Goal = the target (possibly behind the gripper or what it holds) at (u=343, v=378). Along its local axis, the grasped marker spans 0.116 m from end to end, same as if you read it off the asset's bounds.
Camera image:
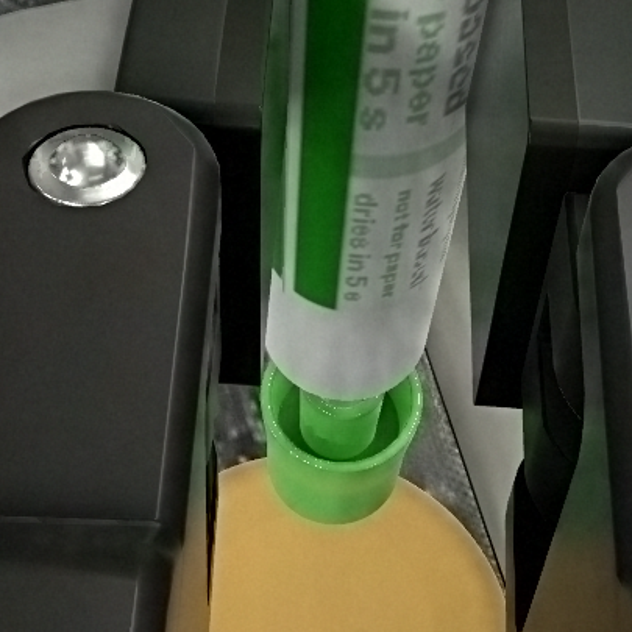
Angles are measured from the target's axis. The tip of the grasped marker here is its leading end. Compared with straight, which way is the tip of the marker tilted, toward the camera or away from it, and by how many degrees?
Toward the camera, 3°
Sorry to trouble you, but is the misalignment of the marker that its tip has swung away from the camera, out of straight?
No
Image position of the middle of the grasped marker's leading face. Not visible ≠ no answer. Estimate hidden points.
(344, 329)
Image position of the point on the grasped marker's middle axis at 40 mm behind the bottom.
(372, 87)
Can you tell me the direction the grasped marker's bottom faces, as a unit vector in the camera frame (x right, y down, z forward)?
[0.00, 0.45, 0.89]
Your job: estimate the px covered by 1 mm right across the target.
9.0
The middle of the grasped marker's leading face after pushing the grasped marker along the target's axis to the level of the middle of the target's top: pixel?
(338, 379)
